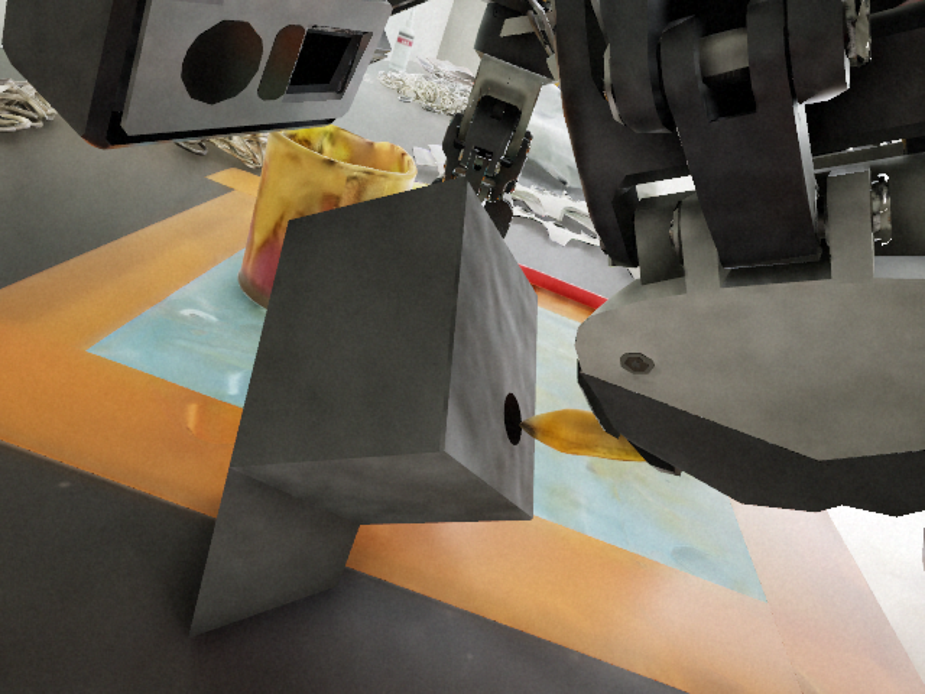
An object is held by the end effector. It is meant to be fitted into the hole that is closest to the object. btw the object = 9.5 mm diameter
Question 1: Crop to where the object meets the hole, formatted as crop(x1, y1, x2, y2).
crop(440, 340, 610, 510)
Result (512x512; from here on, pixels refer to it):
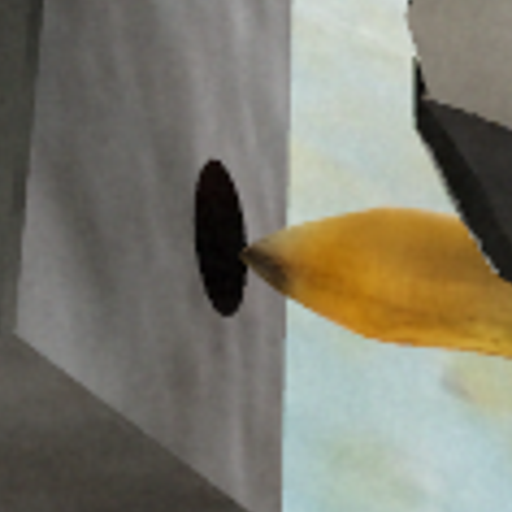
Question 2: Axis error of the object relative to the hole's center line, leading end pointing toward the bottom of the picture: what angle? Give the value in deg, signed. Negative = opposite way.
-12
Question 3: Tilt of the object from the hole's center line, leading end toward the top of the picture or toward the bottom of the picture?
up
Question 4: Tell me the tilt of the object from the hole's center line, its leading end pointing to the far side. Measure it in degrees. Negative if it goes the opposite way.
7
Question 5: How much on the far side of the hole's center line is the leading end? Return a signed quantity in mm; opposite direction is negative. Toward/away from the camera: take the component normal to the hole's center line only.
1.2
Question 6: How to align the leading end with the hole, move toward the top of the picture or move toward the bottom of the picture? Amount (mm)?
up, 1.2 mm
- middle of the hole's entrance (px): (221, 237)
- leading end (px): (239, 253)
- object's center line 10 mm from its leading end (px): (368, 272)
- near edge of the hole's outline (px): (194, 239)
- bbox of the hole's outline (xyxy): [193, 159, 247, 317]
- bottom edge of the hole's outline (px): (229, 317)
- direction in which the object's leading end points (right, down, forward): [-0.86, -0.07, 0.50]
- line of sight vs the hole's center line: 71 degrees
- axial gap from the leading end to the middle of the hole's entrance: 0.8 mm
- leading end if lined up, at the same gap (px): (232, 236)
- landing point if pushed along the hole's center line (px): (228, 254)
